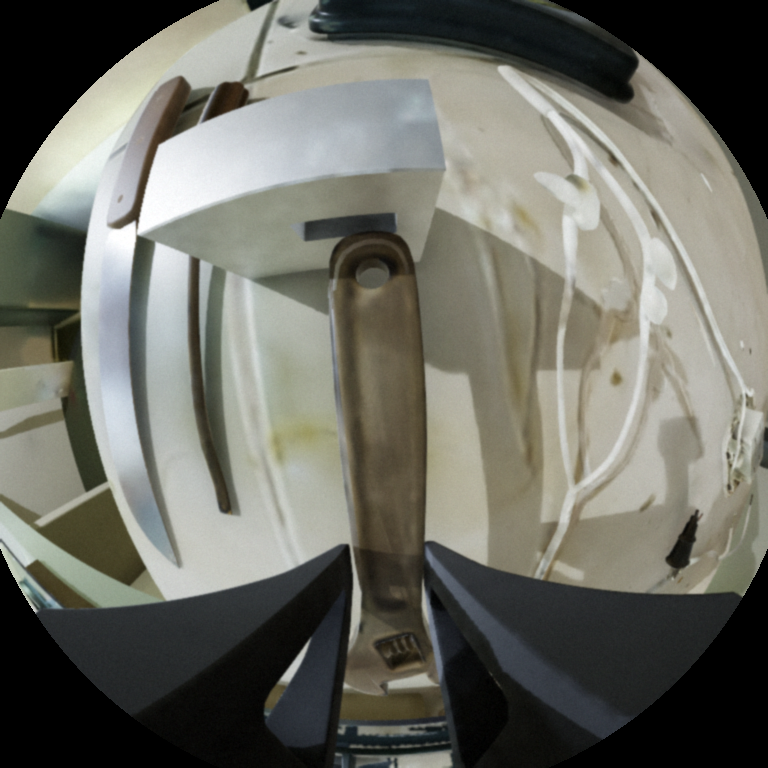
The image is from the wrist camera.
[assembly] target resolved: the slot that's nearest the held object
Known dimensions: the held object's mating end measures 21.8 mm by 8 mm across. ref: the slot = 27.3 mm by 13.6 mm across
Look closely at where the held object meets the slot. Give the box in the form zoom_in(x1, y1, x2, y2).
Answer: zoom_in(240, 170, 600, 530)
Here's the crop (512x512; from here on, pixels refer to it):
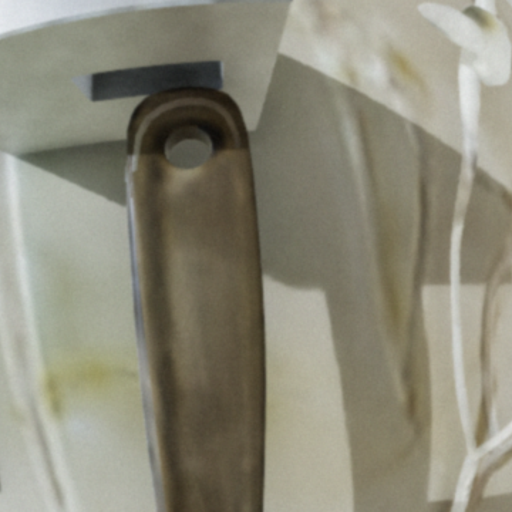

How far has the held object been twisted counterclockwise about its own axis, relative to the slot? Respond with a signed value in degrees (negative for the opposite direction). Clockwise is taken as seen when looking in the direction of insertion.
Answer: -1

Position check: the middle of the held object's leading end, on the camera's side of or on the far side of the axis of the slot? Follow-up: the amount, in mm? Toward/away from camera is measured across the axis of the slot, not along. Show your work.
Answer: Leading end at x=185, y=94, slot at x=150, y=81
Gap along the axis ≈ 2.2 mm
Pushed straight in, it lands at x=185, y=84
Its miss has a component of 4.6 px away from the camera
Scale that way ≈ 2.04 px/mm
Offset = 4.6 / 2.04 = 2.3 mm
Final answer: far side, 2.3 mm

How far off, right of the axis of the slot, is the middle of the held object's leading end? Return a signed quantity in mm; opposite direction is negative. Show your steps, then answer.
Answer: Leading end at x=185, y=94, slot at x=150, y=81
Gap along the axis ≈ 2.2 mm
Pushed straight in, it lands at x=185, y=84
Its miss has a component of 34.7 px right
Scale that way ≈ 5.26 px/mm
Offset = 34.7 / 5.26 = 6.6 mm
Final answer: +6.6

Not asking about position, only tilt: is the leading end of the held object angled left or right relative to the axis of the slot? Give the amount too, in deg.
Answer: 0 deg

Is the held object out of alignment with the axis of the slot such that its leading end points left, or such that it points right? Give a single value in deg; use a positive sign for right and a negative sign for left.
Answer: 0

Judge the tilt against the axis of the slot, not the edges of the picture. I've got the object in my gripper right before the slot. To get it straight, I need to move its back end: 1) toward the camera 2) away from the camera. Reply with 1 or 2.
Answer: 2

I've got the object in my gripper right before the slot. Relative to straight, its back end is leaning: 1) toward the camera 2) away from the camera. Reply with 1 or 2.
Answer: 1

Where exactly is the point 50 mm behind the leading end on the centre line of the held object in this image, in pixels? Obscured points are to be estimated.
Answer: x=198, y=358

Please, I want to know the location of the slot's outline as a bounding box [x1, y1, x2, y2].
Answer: [69, 60, 223, 102]

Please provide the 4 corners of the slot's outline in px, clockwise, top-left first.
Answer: x=69, y=77, x=223, y=60, x=223, y=89, x=91, y=102

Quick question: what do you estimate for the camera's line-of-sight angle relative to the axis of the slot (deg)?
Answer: 66 deg

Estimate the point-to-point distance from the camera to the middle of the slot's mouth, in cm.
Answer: 8.1 cm
